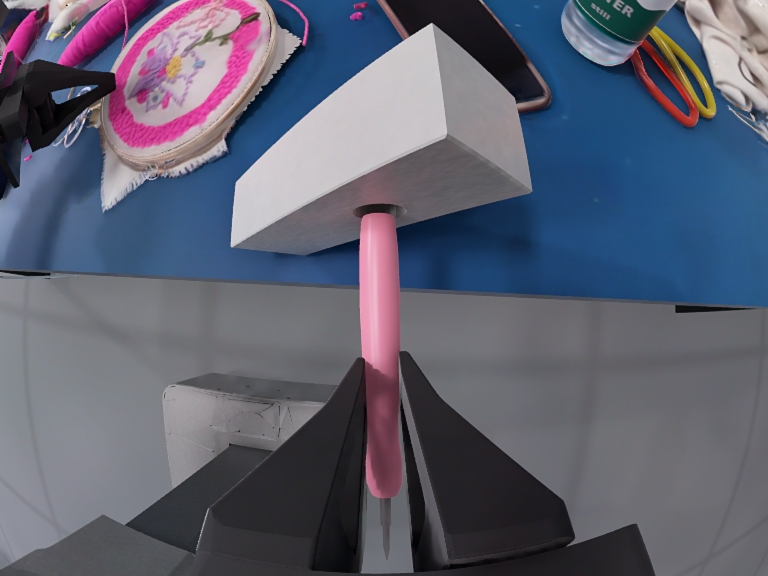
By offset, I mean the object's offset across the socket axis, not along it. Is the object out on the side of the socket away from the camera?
Yes
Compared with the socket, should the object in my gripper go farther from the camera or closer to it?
It should go closer to the camera.
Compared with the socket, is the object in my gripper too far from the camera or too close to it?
It's too far from the camera.
